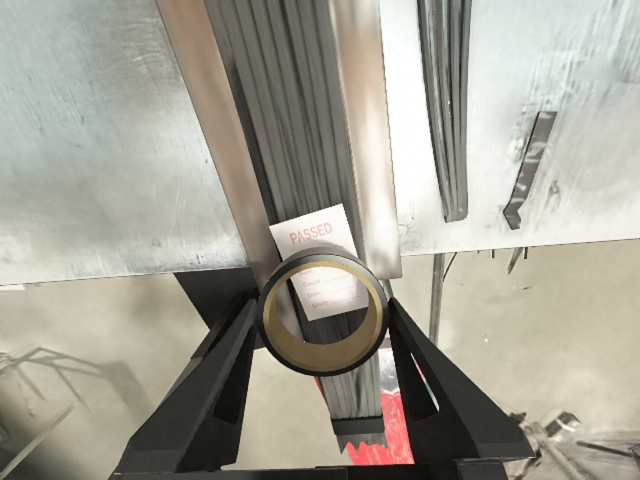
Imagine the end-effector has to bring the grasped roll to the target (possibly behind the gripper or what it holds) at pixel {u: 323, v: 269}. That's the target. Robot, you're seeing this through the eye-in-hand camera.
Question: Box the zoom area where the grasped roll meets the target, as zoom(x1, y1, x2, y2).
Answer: zoom(100, 130, 390, 420)
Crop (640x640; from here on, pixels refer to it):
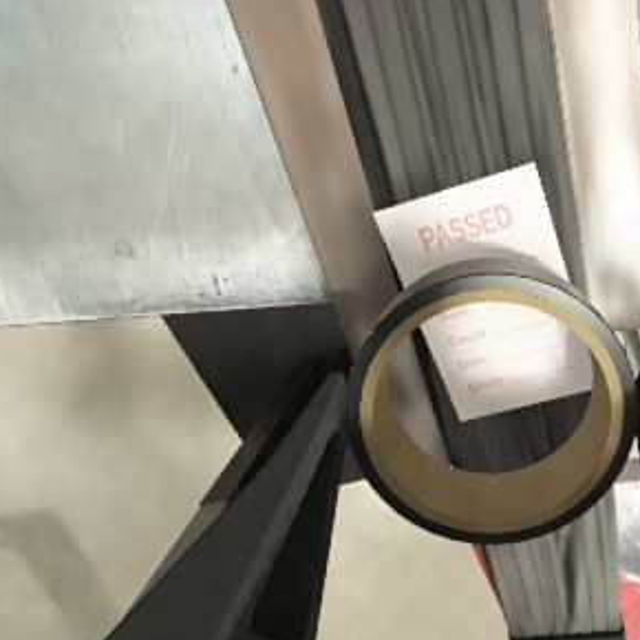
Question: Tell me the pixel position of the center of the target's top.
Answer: (493, 306)
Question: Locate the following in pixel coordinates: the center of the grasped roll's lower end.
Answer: (490, 381)
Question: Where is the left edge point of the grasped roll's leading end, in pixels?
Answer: (363, 376)
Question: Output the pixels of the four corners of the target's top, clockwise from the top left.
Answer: (371, 212), (535, 161), (601, 389), (460, 423)
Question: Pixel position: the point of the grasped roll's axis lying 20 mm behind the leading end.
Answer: (492, 412)
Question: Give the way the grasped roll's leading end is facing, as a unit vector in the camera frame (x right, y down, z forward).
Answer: [-0.01, -0.17, 0.99]
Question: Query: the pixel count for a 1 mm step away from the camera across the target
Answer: 2.5
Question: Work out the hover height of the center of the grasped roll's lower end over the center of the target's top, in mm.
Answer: 19 mm
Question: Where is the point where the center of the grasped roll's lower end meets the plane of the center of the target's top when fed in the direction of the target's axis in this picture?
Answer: (492, 349)
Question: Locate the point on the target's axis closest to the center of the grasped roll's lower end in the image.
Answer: (492, 334)
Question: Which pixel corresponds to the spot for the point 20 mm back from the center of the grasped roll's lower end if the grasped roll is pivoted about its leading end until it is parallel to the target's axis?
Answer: (488, 423)
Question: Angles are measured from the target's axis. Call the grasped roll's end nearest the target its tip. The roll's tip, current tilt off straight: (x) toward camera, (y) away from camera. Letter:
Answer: y
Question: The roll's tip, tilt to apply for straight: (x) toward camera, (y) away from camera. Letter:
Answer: x
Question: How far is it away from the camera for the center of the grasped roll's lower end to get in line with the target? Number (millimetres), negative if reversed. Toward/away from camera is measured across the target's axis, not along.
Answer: -18
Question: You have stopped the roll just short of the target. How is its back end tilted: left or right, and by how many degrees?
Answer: Right, 2°
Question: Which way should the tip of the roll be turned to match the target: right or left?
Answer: Right
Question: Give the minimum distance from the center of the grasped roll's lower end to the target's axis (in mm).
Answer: 18 mm
